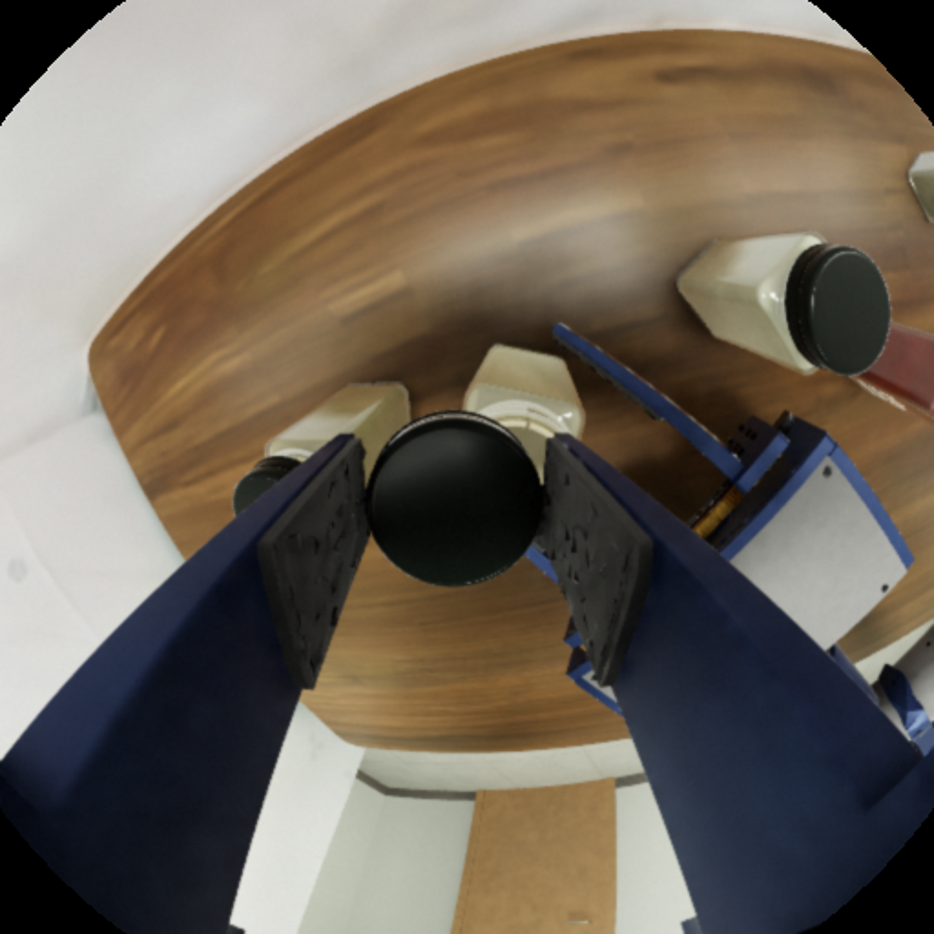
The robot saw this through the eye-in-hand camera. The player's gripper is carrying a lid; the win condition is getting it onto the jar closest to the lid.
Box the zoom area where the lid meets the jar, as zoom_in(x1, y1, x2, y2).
zoom_in(290, 220, 700, 630)
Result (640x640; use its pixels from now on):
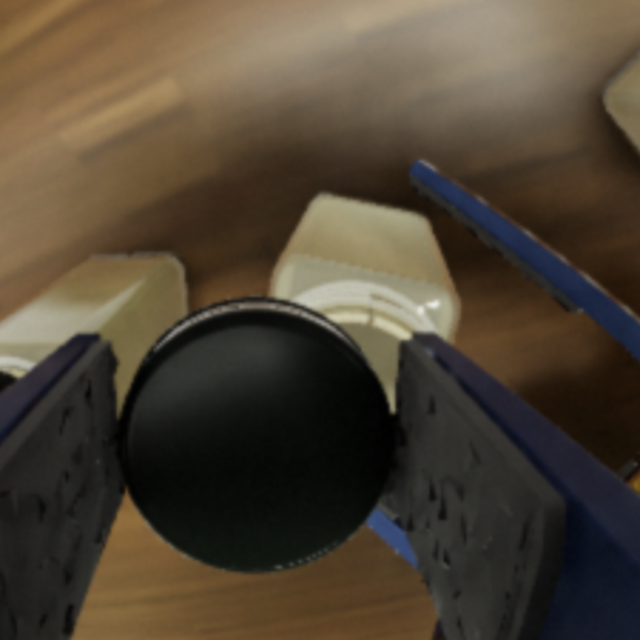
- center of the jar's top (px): (348, 403)
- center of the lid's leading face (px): (255, 427)
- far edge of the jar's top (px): (328, 480)
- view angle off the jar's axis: 28 degrees
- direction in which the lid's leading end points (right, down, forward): [-0.05, -0.23, 0.97]
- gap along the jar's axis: 17.4 mm
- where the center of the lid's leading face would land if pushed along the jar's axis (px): (272, 379)
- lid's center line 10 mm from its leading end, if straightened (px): (243, 461)

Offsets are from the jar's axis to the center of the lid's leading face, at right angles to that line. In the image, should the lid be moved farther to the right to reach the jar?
Yes

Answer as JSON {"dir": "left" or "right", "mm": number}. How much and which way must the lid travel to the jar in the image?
{"dir": "right", "mm": 14.7}

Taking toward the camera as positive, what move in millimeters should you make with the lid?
-1.4 mm

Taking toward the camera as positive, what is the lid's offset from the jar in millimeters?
1.4 mm

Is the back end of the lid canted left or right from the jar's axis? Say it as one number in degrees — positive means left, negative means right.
-9

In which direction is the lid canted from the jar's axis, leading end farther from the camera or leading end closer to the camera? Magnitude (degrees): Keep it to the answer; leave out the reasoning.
15 degrees farther

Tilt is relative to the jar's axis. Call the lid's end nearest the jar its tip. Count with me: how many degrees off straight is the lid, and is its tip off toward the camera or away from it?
15 degrees, away from the camera.
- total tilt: 18 degrees
